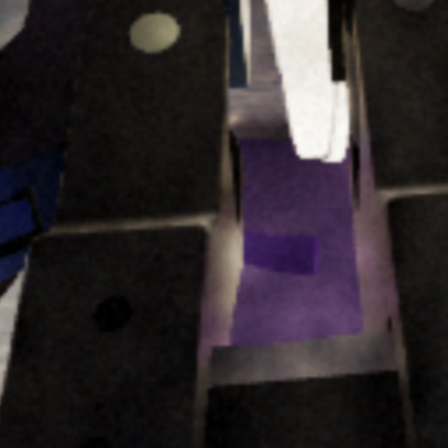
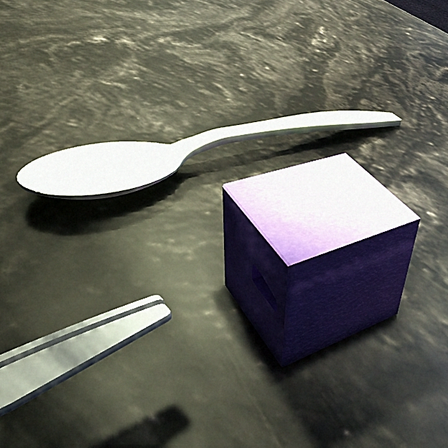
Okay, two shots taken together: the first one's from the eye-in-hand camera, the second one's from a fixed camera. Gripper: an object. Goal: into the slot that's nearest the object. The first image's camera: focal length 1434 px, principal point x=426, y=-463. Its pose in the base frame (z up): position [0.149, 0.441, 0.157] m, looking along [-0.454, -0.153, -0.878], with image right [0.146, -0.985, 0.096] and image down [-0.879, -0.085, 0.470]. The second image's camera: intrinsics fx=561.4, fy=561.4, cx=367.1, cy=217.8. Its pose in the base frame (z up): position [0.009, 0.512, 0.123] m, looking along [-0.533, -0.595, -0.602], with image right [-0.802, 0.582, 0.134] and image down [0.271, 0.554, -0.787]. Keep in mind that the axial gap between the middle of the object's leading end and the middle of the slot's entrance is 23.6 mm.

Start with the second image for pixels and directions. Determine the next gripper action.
Tilt the object's tail end 6° toward the top of the picture and 6° to the far side, pivoting on its leading end. Move the object 4 mm toward the bottom of the picture and 2 mm to the near side. Then slide it straight in.
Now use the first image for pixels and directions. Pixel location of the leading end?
x=320, y=153
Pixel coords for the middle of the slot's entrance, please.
x=274, y=254
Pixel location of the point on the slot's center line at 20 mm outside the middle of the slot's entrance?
x=288, y=160
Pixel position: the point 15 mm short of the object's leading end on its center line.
x=317, y=77
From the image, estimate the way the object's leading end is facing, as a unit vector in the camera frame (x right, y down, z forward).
[-0.01, 0.88, 0.48]
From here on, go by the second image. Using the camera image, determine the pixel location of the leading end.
x=165, y=306
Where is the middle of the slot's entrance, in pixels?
x=264, y=287
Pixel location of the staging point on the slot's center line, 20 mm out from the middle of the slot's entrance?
x=187, y=316
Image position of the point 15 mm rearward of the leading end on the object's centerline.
x=100, y=336
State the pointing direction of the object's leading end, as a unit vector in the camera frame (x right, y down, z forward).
[0.71, -0.34, 0.62]
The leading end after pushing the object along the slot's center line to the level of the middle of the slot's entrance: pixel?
x=256, y=273
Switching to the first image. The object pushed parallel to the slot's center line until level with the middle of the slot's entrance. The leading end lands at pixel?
x=302, y=263
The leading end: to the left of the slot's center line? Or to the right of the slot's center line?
right
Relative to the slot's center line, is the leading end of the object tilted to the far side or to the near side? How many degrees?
2° to the far side
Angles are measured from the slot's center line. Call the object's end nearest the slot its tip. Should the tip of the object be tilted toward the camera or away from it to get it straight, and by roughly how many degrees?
Toward the camera, 2°
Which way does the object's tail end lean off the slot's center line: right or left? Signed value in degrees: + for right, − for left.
-8
